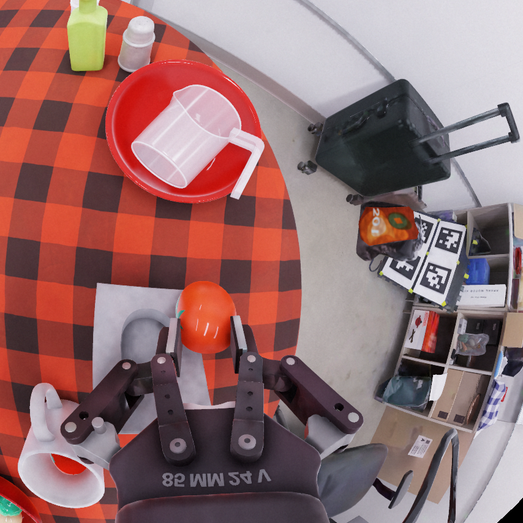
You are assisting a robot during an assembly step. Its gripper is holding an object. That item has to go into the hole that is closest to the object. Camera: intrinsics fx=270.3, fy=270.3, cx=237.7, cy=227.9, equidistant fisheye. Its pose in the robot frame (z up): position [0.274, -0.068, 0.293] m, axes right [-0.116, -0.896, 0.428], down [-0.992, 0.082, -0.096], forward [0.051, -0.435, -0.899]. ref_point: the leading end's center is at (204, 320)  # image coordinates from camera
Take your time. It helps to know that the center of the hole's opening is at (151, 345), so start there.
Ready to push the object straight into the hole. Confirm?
Not yet. Tilt the object's back end 12° to the right and 9° nearer to the camera, pivoting on its leading end. Shift the object 25.2 mm to the left and 31.3 mm nearer to the camera. Then guide it straight in.

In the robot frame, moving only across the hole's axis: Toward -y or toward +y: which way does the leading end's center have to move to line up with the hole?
+y

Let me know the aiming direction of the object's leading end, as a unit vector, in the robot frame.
[-0.78, 0.07, -0.62]

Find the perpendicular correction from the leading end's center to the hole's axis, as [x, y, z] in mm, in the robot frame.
[-2.0, 39.3, 8.1]
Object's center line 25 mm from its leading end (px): (210, 297)
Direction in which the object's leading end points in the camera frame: [-0.24, 0.84, 0.49]
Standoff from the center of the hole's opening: 19.5 mm
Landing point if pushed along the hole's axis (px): (197, 330)
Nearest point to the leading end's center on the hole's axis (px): (155, 335)
